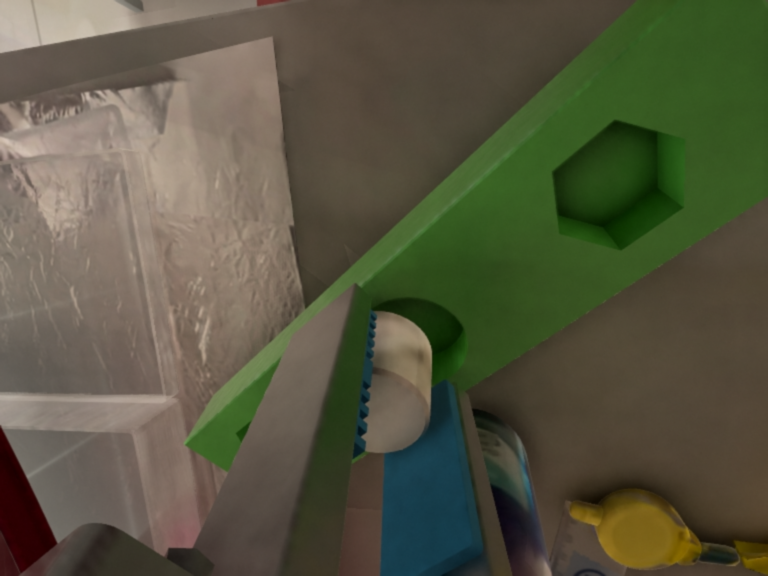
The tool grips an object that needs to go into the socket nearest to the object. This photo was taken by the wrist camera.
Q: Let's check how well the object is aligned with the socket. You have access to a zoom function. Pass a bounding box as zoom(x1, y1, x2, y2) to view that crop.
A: zoom(270, 200, 550, 480)
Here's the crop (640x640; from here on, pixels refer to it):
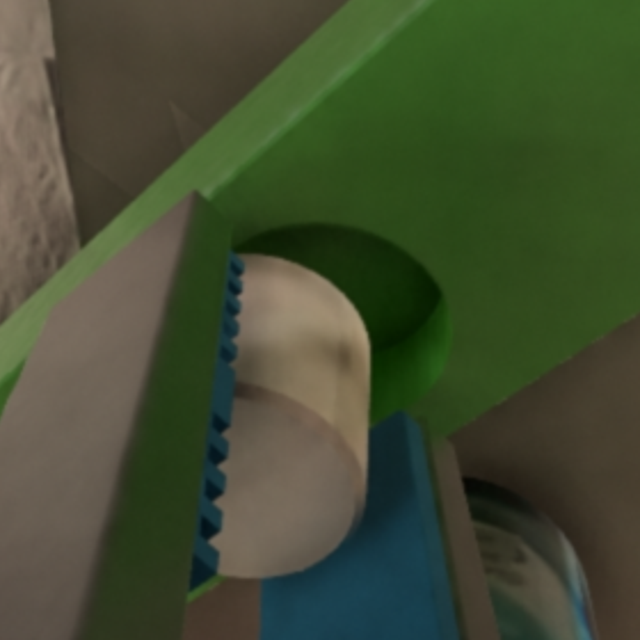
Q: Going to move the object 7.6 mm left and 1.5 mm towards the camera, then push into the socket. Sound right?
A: No. That move goes the wrong way. Move the object 7.6 mm right and 1.5 mm towards the camera. Then guide it straight in.
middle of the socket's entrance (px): [324, 330]
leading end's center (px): [258, 349]
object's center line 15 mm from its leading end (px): [241, 436]
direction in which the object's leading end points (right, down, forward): [0.11, -0.50, 0.86]
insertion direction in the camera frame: [0.11, -0.50, 0.86]
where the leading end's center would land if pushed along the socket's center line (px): [261, 331]
